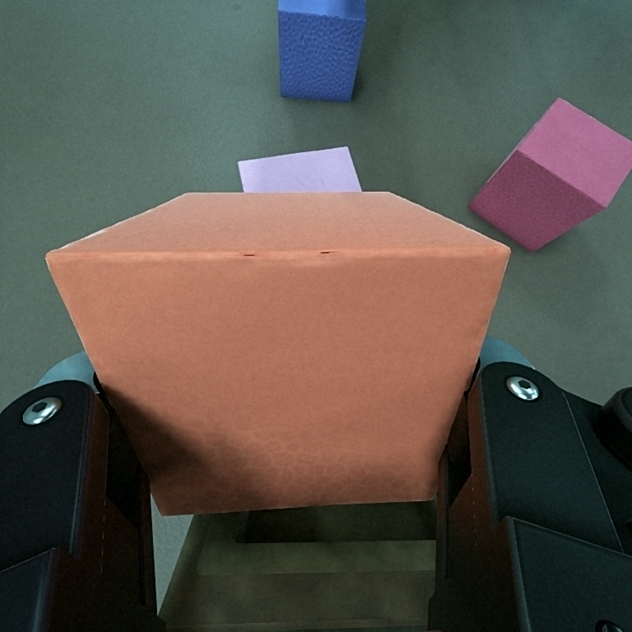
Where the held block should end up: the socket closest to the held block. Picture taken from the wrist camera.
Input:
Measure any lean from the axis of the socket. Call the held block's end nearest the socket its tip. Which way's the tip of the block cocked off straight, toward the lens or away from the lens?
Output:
Away
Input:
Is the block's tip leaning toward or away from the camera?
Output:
It's leaning away from the camera.
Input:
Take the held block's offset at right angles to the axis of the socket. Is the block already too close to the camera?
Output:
Yes
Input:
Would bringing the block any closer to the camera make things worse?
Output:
Yes
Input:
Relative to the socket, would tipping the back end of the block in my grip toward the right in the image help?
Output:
Yes
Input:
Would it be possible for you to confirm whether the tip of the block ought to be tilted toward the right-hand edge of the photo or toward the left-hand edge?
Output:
It ought to be tilted toward the left-hand edge.
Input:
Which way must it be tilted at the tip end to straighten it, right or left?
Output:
left
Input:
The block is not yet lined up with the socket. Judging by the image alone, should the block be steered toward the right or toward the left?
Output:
Toward the right
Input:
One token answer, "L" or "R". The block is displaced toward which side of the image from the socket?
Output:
L
